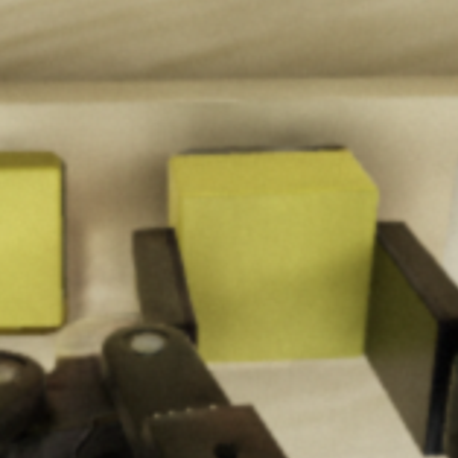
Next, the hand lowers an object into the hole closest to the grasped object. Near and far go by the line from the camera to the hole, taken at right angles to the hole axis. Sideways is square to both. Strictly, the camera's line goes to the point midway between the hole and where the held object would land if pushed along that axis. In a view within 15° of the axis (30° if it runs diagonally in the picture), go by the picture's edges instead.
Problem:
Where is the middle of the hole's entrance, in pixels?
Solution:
(259, 241)

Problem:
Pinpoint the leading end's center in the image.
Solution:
(256, 233)

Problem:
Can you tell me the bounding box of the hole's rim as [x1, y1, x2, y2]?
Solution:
[164, 144, 359, 332]

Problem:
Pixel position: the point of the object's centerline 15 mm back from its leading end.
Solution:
(272, 273)

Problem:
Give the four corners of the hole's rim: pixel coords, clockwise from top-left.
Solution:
(169, 148), (359, 144), (341, 327), (164, 332)

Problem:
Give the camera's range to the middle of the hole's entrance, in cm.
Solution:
19.0 cm

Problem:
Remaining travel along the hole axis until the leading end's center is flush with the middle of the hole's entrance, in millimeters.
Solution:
7.8 mm

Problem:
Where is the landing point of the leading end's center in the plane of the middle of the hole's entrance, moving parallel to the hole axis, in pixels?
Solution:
(247, 216)

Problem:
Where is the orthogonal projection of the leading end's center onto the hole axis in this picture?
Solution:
(268, 259)

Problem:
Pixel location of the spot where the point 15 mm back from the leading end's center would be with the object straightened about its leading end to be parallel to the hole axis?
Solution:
(274, 271)

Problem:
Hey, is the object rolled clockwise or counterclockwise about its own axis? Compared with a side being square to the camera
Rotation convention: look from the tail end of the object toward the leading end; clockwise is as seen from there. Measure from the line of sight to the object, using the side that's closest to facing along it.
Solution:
clockwise

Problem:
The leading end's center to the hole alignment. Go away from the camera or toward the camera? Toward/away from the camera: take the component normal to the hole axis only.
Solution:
away

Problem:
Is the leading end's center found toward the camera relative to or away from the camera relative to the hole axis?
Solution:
toward

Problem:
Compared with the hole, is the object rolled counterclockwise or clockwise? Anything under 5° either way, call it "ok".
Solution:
ok

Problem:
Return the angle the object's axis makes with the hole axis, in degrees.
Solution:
2°
